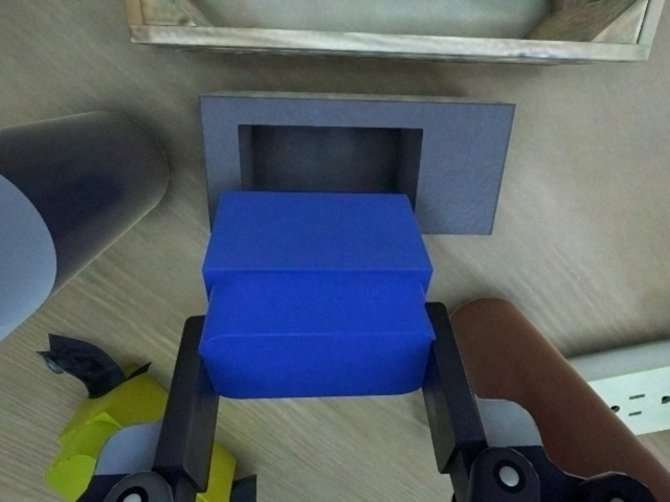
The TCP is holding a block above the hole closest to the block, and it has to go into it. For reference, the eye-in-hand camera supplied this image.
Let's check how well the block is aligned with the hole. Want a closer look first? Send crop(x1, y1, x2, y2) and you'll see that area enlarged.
crop(160, 60, 520, 420)
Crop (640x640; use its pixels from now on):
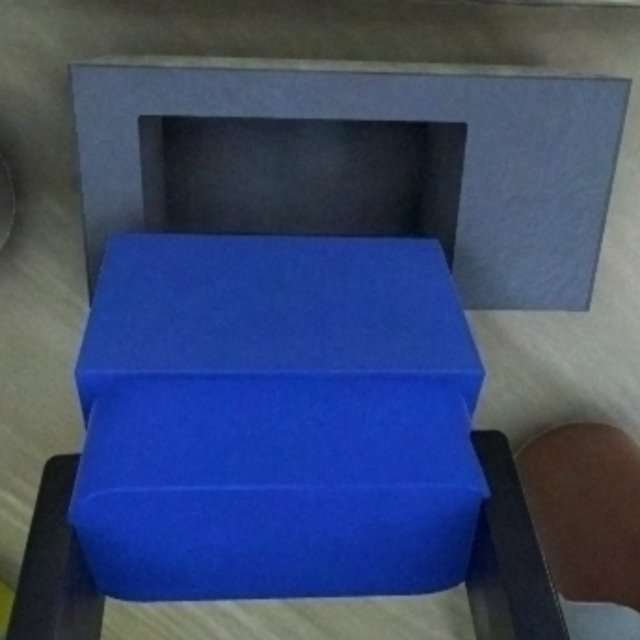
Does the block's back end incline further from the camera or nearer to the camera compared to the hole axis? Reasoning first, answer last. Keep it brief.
If it were straight, the block would be seen about 20° from end-on
It's seen about 38° from end-on
Its back end leans 38 - 20 = 18° further from the camera, so its leading end points nearer to the camera
So: further
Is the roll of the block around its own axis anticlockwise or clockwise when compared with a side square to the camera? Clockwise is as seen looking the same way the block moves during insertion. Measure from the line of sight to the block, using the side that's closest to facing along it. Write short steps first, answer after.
Across its leading end, its midline runs from (118, 299) to (426, 301)
Square to the camera, that would run from (119, 307) to (428, 293)
So it's rolled about 4° clockwise
So: clockwise
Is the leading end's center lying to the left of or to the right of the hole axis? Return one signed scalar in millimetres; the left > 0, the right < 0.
8.1
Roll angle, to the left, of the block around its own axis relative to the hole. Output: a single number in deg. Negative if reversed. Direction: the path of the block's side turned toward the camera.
-1
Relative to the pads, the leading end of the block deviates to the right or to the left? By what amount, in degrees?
0°
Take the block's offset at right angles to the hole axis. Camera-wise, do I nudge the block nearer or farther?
nearer
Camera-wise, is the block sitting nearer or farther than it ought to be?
farther
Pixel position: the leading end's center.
(275, 300)
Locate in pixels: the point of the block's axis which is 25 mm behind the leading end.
(279, 386)
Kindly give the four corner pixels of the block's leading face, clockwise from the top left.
(109, 233), (439, 238), (415, 357), (126, 356)
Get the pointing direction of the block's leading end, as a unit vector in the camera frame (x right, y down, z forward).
[-0.06, -0.65, 0.76]
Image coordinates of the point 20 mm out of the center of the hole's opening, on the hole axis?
(309, 225)
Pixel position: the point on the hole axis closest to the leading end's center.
(304, 206)
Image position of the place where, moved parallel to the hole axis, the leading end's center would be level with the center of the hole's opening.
(274, 291)
